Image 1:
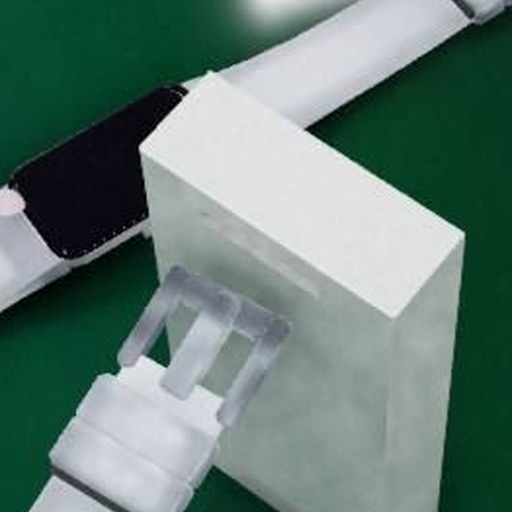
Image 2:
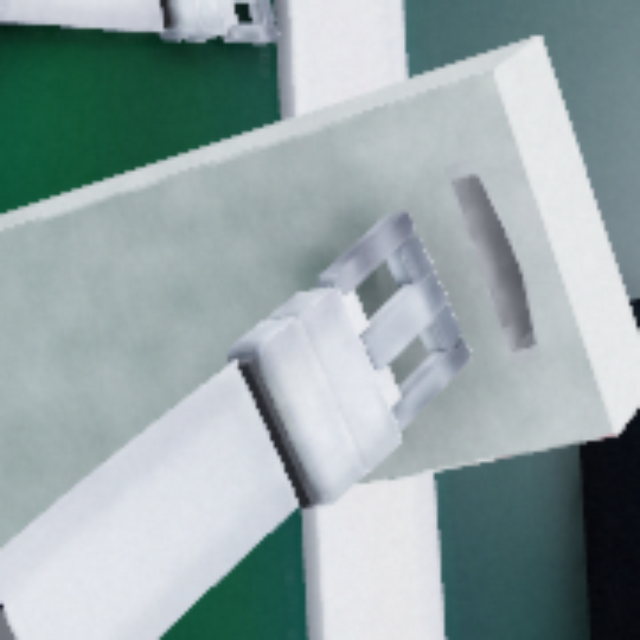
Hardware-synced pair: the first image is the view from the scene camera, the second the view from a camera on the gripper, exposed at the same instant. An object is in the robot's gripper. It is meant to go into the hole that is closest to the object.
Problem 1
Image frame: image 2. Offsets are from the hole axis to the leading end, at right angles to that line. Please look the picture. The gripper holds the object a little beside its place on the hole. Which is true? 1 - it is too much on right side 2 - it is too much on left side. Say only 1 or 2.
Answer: 2
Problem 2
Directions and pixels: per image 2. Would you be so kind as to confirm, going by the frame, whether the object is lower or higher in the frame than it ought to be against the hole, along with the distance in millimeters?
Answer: Lower, 2.2 mm
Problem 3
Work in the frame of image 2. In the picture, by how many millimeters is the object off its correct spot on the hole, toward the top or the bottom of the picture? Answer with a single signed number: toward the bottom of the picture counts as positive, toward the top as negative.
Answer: +2.2 mm
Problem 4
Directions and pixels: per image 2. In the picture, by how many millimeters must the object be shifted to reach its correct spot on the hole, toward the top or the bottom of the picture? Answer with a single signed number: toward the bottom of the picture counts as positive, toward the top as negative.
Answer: -2.2 mm
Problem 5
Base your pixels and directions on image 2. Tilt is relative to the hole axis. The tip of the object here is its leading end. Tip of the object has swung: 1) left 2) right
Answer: 2
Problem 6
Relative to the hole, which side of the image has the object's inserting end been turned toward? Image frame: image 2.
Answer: Right
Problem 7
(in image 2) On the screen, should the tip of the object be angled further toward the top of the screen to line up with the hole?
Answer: No
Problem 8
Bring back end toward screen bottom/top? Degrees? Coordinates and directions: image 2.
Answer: Toward screen top, 8.5°
